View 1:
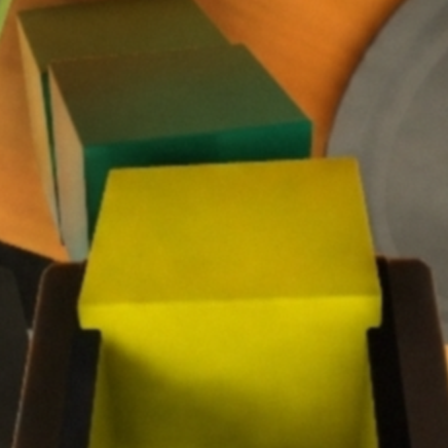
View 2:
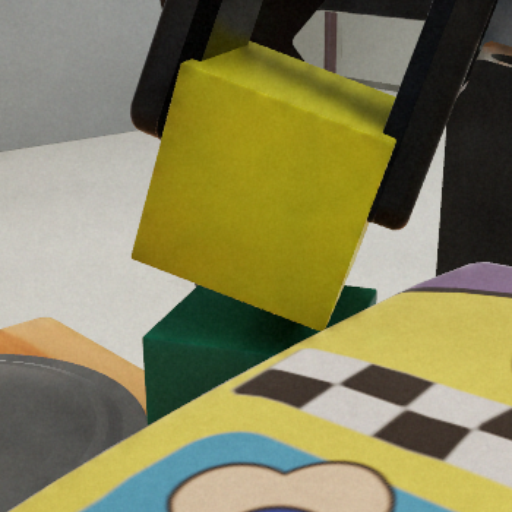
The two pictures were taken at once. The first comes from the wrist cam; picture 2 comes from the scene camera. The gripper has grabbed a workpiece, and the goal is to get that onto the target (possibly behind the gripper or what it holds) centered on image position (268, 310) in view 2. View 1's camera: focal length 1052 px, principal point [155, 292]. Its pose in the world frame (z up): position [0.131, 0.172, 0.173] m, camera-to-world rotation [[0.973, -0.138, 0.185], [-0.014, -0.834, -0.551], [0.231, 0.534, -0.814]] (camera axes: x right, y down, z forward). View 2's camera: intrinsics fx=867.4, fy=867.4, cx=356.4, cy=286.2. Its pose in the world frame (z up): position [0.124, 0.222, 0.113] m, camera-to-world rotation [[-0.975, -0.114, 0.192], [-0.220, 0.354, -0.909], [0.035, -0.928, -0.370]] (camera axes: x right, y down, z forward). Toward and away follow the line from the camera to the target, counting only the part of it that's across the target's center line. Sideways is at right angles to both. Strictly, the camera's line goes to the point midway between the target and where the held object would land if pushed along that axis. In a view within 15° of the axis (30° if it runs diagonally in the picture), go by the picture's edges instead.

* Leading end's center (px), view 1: [237, 268]
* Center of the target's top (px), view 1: [200, 236]
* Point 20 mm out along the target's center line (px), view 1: [246, 322]
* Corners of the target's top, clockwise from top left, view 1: [82, 147], [316, 120], [301, 313], [93, 344]
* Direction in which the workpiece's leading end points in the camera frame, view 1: [0.07, -0.56, 0.83]
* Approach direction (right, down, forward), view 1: [-0.23, -0.53, 0.81]
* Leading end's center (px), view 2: [253, 259]
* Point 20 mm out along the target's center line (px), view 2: [268, 186]
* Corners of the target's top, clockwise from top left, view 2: [139, 336], [213, 268], [379, 287], [337, 362]
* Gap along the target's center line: 8.0 mm
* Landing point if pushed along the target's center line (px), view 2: [254, 307]
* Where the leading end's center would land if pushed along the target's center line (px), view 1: [218, 236]

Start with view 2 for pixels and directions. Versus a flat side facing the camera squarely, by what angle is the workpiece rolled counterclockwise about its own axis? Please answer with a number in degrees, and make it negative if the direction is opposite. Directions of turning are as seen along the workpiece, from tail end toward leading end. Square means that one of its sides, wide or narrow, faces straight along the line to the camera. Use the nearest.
-8

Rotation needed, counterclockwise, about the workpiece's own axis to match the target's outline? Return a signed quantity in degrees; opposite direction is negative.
-4

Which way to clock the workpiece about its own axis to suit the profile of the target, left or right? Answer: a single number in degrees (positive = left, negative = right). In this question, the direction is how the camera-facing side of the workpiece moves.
4

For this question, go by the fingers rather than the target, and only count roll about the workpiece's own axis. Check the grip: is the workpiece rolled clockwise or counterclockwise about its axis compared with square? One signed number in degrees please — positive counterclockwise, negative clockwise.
1

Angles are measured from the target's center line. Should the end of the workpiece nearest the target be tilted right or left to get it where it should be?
right

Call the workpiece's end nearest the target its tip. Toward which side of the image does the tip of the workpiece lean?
Left

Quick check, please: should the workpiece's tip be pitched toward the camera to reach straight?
Yes

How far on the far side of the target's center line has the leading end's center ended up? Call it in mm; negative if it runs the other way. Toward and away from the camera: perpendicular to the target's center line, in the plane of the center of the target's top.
1.1

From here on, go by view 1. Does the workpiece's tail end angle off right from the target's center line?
No

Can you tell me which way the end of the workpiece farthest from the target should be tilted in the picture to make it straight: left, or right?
Right
